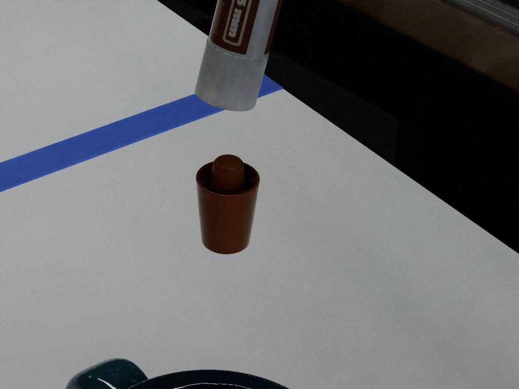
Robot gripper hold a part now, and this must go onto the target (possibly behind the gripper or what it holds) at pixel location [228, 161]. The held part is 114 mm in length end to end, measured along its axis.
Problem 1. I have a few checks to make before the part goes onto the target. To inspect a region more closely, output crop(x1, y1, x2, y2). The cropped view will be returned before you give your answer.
crop(100, 0, 320, 220)
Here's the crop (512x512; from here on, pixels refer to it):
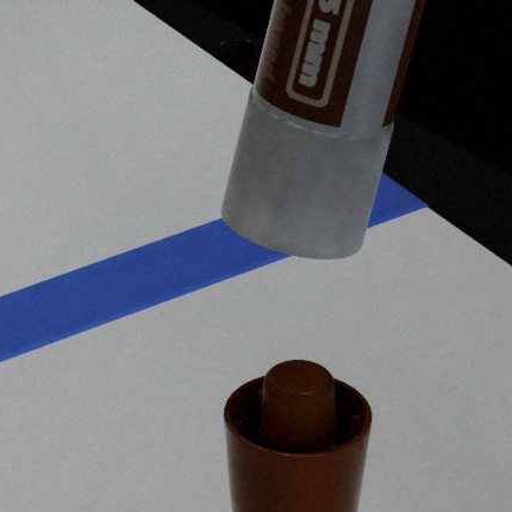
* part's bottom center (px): (291, 228)
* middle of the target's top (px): (299, 376)
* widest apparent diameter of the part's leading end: 146 px
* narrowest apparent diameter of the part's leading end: 53 px
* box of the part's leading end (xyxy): [219, 197, 361, 260]
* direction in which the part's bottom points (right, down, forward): [-0.24, 0.88, 0.41]
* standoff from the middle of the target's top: 20.0 mm
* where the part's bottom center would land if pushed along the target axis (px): (287, 364)
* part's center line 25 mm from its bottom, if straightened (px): (296, 49)

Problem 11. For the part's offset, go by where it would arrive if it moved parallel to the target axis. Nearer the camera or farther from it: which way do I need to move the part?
Nearer the camera.

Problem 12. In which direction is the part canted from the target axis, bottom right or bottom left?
left

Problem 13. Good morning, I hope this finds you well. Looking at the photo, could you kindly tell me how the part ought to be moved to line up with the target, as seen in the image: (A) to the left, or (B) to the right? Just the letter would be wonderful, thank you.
B

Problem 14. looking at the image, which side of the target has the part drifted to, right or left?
left

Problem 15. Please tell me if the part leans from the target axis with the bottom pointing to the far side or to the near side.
near side

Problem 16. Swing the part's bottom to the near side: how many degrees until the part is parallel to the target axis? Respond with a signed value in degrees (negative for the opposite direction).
-10
